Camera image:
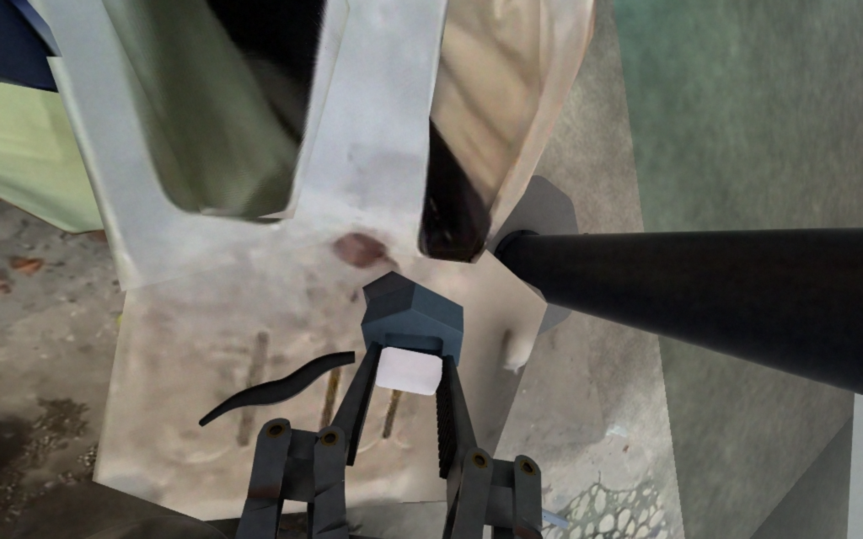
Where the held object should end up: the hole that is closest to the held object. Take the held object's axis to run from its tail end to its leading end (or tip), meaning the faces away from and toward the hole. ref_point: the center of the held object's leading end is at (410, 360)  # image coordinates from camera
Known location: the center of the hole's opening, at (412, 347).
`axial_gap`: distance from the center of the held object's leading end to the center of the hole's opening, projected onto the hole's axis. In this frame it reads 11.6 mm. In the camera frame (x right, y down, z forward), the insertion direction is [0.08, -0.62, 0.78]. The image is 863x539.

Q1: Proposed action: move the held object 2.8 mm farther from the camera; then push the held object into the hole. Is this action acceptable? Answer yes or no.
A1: No. Roll the held object 12° counterclockwise, as seen from its tail end. Then make that move, and guide it straight in.
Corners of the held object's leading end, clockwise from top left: (385, 344), (442, 355), (433, 374), (380, 364)
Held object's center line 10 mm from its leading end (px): (408, 374)
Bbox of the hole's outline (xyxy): [379, 332, 443, 361]
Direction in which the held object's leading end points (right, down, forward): [0.06, -0.62, 0.78]
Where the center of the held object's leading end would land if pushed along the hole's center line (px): (412, 345)
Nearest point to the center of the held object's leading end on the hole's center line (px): (409, 362)
